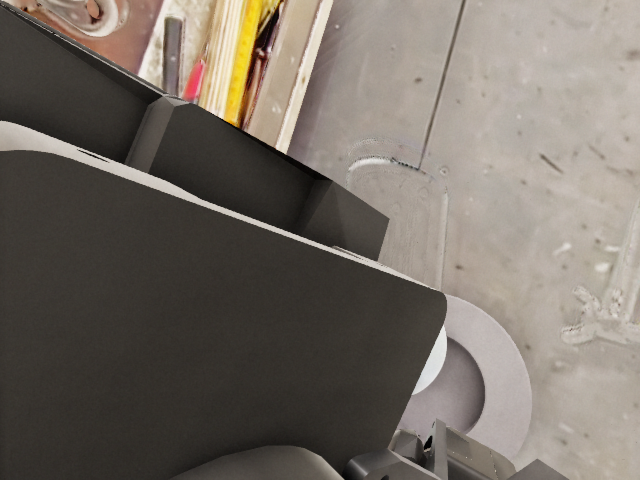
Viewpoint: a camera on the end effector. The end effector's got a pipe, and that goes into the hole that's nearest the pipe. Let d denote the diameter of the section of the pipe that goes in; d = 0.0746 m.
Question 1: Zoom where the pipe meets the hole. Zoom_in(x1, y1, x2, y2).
zoom_in(270, 110, 640, 480)
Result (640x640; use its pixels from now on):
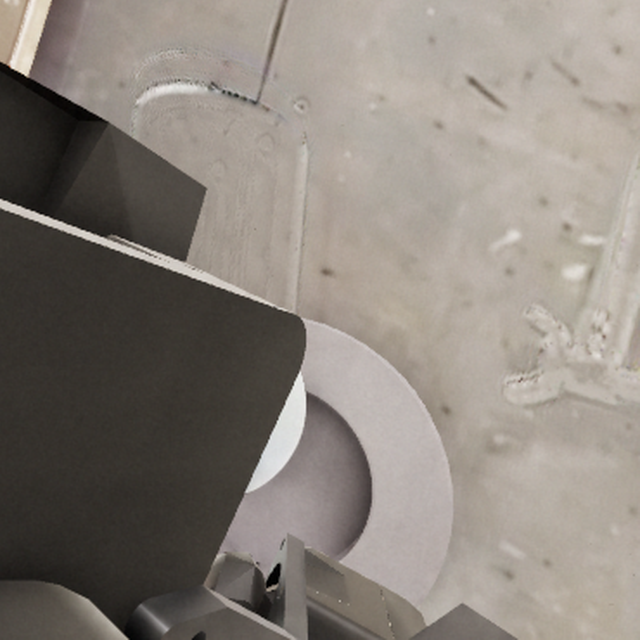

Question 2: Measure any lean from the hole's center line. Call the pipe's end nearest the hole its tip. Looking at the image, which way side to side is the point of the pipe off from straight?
Right

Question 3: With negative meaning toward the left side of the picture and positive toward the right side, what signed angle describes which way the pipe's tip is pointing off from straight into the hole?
+11°

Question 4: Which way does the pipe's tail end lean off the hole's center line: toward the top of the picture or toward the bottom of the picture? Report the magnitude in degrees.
up, 3°

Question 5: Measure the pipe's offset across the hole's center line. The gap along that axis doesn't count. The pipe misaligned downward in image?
No

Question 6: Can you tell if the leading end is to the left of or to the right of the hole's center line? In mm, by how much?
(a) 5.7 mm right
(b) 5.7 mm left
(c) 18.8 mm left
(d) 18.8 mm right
c

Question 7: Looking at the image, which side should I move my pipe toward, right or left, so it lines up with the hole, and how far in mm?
Right, 18.8 mm
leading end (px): x=216, y=401
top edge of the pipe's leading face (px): x=214, y=310
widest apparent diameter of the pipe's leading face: 186 px
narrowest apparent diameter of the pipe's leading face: 168 px
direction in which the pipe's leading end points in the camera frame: [0.58, 0.23, 0.78]

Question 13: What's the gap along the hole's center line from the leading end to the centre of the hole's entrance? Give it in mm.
Unclear when looking along the axis: probably 0 to 15 mm. A side view would settle it.
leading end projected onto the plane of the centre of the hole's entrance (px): x=221, y=400
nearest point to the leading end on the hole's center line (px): x=266, y=480
